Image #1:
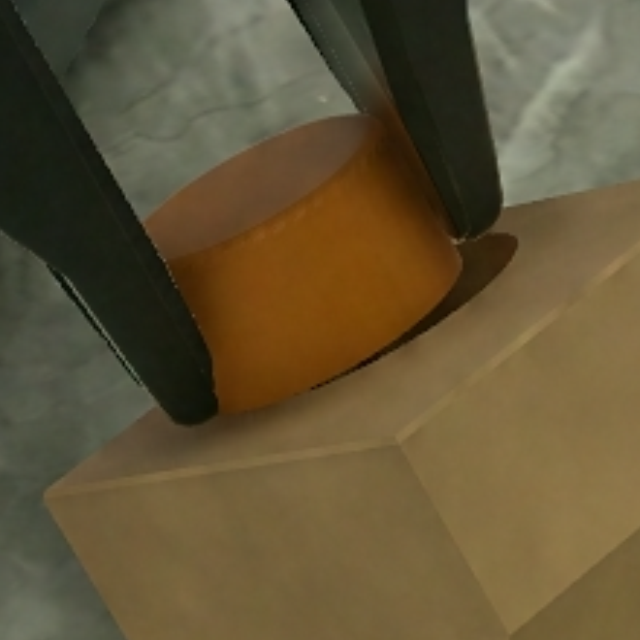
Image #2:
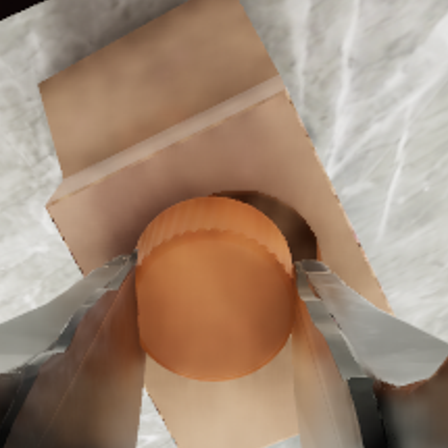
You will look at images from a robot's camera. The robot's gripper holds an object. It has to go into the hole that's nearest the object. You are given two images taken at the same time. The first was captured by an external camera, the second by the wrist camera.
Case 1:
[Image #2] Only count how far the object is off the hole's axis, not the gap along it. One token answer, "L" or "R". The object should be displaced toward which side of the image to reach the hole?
R
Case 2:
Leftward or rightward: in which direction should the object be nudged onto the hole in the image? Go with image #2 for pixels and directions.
Rightward
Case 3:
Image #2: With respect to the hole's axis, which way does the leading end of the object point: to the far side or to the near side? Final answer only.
near side
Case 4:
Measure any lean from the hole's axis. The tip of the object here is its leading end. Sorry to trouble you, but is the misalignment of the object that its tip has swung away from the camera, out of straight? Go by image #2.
No
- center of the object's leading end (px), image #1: [326, 329]
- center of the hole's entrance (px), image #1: [379, 317]
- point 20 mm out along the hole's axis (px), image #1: [273, 133]
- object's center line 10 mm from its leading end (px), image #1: [275, 238]
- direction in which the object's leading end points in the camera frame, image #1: [0.46, 0.83, 0.32]
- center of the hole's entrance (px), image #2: [238, 268]
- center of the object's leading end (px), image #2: [211, 271]
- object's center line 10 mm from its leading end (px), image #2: [211, 295]
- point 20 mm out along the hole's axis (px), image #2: [240, 311]
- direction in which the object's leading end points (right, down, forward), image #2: [0.10, -0.33, 0.94]
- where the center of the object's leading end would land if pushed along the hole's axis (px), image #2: [211, 268]
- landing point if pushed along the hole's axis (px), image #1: [335, 344]
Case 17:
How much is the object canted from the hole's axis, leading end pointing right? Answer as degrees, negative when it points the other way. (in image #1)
-1
